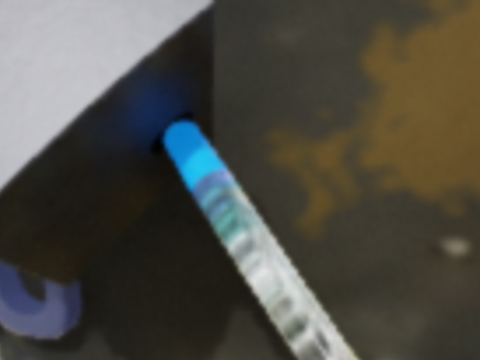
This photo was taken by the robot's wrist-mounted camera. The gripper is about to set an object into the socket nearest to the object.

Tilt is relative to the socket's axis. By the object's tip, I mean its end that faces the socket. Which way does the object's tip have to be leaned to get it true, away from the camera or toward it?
Toward
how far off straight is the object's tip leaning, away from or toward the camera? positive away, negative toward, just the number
+19°
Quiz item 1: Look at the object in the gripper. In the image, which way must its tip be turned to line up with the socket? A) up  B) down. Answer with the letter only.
B
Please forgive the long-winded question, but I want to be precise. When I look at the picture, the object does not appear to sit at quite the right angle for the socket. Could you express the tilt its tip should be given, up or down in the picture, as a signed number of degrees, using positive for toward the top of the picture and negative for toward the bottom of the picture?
-10°
